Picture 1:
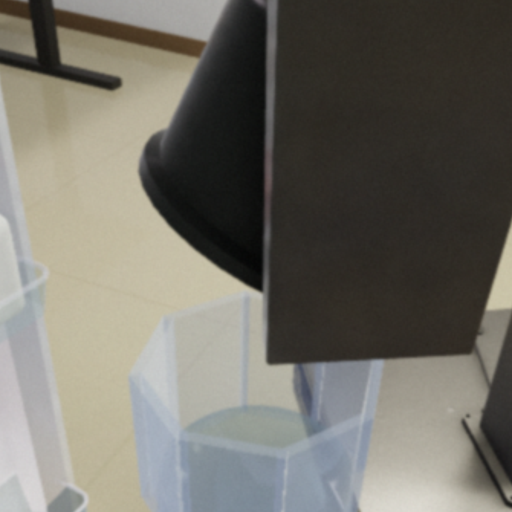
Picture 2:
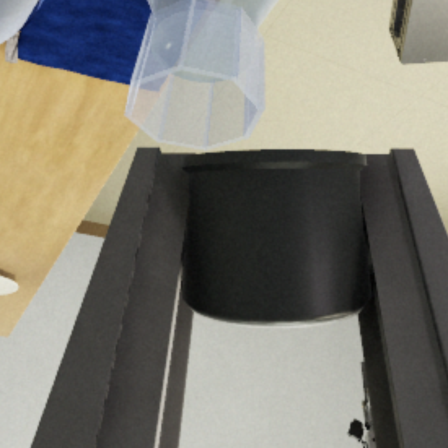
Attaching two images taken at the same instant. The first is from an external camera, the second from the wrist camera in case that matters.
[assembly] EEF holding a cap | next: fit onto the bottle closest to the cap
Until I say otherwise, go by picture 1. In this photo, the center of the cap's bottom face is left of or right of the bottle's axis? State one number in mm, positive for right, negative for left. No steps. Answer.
0.9
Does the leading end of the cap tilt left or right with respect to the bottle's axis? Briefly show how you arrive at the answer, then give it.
Leading end at (275, 223)
10 mm back along its center line: (312, 161)
If it were straight, that would be at (279, 153)
The difference has a component of 34.0 px right
At about 7.98 px/mm, that's 34.0 / 7.98 = 4.3 mm
Its back end leans asin(4.3 / 10) = 25° that way, so its leading end points left
So: Left
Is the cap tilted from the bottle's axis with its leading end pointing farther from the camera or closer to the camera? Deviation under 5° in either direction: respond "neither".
neither
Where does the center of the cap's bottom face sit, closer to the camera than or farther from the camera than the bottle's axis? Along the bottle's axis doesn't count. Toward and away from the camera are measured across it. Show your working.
Picture 1: leading end at (275, 223), bottle at (262, 363)
Picture 2: leading end at (272, 158), bottle at (193, 113)
Let g be the gap along the axis, d the offset away from picture 1's camera, and s the offset to the right in picture 1
s ≈ 0.9 mm
In picture 1 it looks 18.6 mm out along the axis: 0.77 g + 0.64 d = 18.6
In picture 2 it looks 17.6 mm across the axis (right is positive): 1.0 d + 0.08 s = 17.6
Solving: g = 9.6 mm, d = 17.5 mm
So: Farther
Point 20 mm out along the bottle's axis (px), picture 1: (268, 218)
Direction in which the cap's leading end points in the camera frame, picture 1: [-0.51, 0.72, 0.47]
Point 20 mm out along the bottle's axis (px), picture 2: (181, 201)
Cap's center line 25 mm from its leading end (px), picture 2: (276, 298)
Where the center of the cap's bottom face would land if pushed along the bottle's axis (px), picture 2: (271, 120)
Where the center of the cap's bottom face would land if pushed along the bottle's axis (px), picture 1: (273, 283)
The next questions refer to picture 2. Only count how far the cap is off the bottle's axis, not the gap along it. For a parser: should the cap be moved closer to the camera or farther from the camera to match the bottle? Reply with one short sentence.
It should be moved closer to the camera.
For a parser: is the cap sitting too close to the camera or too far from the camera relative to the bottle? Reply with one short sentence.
It is too far from the camera.
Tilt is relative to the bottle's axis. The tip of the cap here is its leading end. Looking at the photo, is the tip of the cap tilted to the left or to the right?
To the left.
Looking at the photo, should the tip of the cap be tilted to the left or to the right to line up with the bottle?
To the right.
